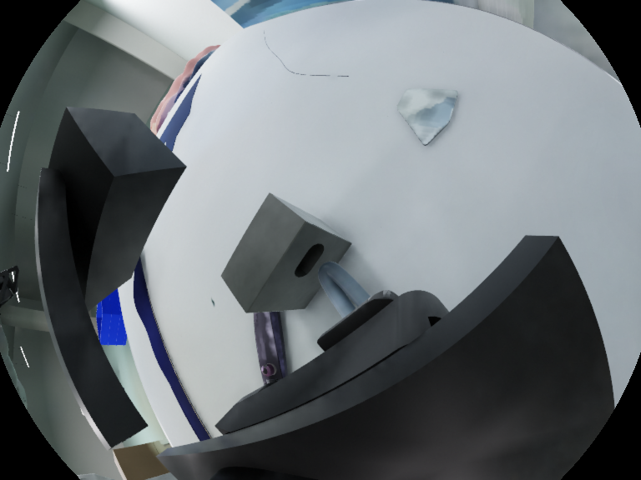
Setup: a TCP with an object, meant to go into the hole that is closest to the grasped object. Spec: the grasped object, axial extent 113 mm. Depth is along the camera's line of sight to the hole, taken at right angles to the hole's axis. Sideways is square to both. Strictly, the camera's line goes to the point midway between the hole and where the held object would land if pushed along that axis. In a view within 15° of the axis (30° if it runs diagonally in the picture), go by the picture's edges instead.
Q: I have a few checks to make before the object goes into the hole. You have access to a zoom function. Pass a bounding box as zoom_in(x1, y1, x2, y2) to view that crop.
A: zoom_in(270, 190, 380, 300)
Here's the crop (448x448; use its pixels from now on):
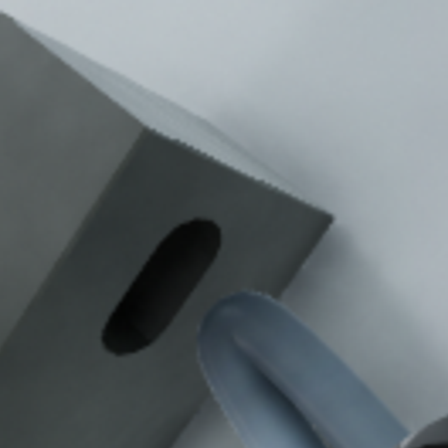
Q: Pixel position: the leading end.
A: (216, 304)
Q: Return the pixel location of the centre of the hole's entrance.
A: (162, 288)
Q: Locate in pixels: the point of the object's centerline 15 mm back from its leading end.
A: (281, 387)
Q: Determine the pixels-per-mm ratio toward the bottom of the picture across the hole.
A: 7.0
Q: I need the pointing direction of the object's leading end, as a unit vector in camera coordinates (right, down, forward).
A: [-0.59, -0.72, 0.38]
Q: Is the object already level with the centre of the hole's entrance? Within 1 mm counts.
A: no
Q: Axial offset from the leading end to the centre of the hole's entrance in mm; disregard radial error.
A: 8 mm
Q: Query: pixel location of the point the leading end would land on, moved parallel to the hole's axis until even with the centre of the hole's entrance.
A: (179, 271)
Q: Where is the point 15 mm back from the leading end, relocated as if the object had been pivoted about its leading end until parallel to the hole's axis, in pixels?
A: (291, 370)
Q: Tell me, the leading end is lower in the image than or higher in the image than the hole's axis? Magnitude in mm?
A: 3 mm higher
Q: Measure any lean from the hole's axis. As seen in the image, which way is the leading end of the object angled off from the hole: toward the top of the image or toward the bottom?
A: top
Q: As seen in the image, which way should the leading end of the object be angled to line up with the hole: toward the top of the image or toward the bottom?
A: bottom
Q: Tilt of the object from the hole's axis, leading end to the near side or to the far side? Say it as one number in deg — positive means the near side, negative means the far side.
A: 9.4
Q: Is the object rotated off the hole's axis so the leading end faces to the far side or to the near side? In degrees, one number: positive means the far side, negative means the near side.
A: -9.4
